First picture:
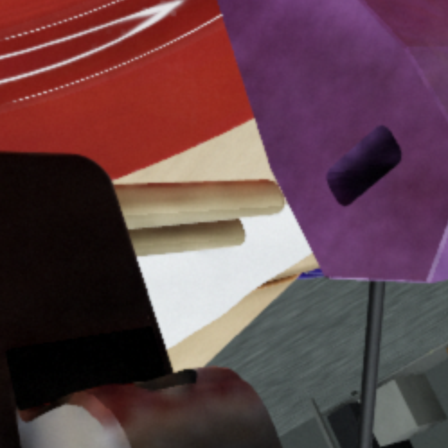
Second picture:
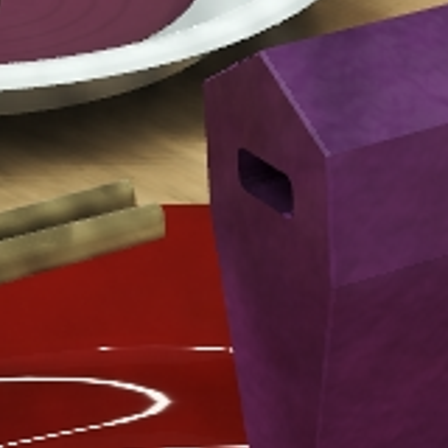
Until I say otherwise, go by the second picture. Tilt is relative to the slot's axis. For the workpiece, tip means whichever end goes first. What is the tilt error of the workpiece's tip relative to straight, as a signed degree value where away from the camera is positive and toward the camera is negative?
-3°

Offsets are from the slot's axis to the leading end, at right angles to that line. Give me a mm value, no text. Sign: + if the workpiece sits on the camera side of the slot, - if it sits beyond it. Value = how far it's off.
4.9

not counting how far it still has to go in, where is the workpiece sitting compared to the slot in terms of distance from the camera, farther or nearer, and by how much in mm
nearer, 4.9 mm

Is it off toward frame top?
Yes

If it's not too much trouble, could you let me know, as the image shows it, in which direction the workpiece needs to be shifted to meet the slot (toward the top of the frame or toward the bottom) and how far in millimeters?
Toward the bottom of the frame, 0.9 mm
